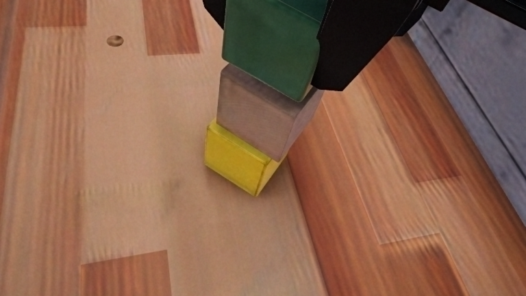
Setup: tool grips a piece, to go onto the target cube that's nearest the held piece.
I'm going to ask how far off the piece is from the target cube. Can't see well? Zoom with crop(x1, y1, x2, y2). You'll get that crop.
crop(160, 0, 400, 240)
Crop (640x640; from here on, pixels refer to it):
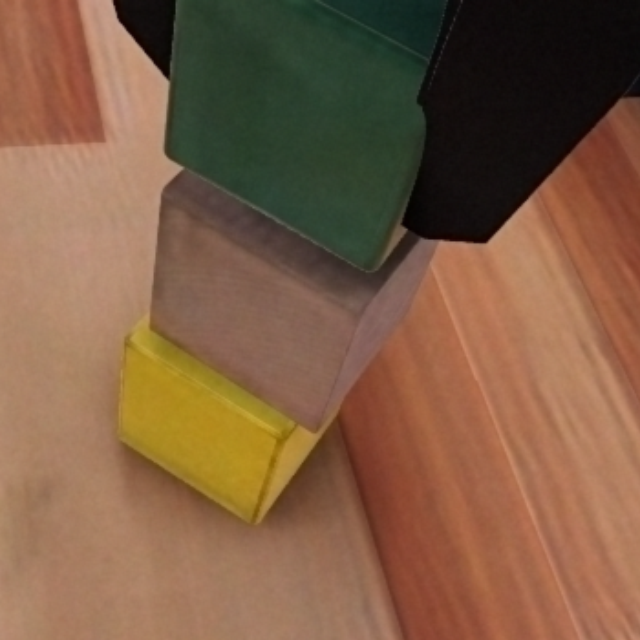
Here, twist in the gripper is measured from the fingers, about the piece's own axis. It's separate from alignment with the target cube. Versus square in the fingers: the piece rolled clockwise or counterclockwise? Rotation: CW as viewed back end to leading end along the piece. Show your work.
Across its leading end, its midline runs from (224, 91) to (428, 204)
Square in the fingers, that would run from (227, 89) to (426, 207)
So it's rolled about 2° counterclockwise
=> counterclockwise
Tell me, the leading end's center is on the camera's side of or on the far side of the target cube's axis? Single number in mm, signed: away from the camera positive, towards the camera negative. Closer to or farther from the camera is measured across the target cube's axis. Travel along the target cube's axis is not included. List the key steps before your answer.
Leading end at (324, 147), target cube at (320, 182)
Gap along the axis ≈ 8.2 mm
Pushed straight on, it lands at (312, 194)
Its miss has a component of 13.5 px towards the camera
Scale that way ≈ 5.59 px/mm
Offset = 13.5 / 5.59 = 2.4 mm
=> -2.4
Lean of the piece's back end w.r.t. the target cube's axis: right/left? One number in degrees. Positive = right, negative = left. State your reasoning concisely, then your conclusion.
Leading end at (324, 147)
20 mm back along its center line: (363, 6)
If it were straight, that would be at (362, 4)
The difference has a component of 1.4 px right
At about 9.66 px/mm, that's 1.4 / 9.66 = 0.1 mm
Its back end leans asin(0.1 / 20) = 0° that way
=> 0
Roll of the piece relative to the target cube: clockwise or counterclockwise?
counterclockwise
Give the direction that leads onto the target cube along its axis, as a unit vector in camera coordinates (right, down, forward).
[-0.15, 0.53, 0.83]
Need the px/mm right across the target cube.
7.8
